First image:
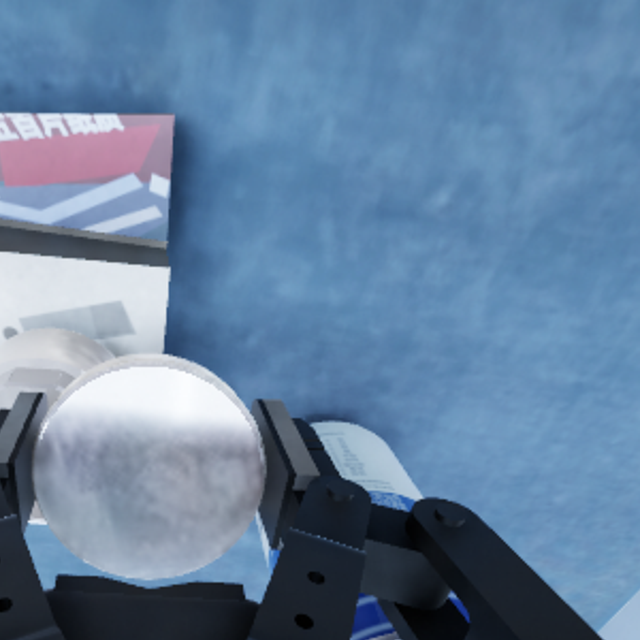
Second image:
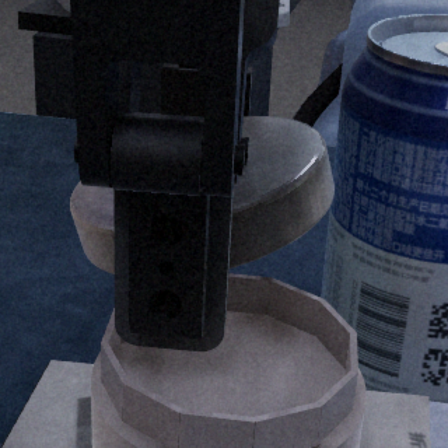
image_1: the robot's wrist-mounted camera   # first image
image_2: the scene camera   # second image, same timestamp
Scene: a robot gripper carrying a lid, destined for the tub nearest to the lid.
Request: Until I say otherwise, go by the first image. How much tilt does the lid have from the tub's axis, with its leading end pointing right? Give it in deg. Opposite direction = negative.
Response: 2

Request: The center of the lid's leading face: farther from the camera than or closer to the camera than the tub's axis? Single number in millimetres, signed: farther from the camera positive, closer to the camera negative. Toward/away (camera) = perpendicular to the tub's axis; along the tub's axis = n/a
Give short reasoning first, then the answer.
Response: The first image: leading end at (146, 461), tub at (36, 459)
The second image: leading end at (207, 215), tub at (231, 337)
Let g be the gap along the axis, d the offset away from the first image's camera, and s the offset to the right in the first image
s ≈ 30.7 mm
In the first image it looks -8.9 mm out along the axis: 0.6 g + 0.79 d - 0.13 s = -8.9
In the second image it looks 26.9 mm out along the axis: 0.83 g - 0.12 d + 0.55 s = 26.9
Solving: g = 10.1 mm, d = -13.9 mm
Answer: -13.9

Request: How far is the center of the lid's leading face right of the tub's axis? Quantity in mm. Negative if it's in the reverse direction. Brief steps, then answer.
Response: Leading end at (146, 461), tub at (36, 459)
Gap along the axis ≈ 10.2 mm
Pushed straight on, it lands at (147, 441)
Its miss has a component of 104.5 px right
Scale that way ≈ 3.41 px/mm
Offset = 104.5 / 3.41 = 30.6 mm
Answer: 30.6

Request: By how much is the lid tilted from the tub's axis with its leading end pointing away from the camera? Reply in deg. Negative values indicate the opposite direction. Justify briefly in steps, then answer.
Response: If it were straight, the lid would be seen about 35° from end-on
It's seen about 19° from end-on
Its back end leans 35 - 19 = 16° closer to the camera, so its leading end points farther from the camera
Answer: 16

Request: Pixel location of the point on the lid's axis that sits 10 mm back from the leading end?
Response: (146, 474)

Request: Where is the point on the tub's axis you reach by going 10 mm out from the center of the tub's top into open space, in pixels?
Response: (30, 479)

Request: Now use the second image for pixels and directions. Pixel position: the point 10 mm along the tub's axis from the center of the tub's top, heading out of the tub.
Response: (233, 294)

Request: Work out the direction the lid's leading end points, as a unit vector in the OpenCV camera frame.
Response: [0.24, 0.89, 0.39]

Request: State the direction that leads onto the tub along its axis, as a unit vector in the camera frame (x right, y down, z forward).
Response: [-0.03, 0.90, 0.44]

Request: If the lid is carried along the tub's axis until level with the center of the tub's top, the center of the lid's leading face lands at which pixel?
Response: (206, 254)
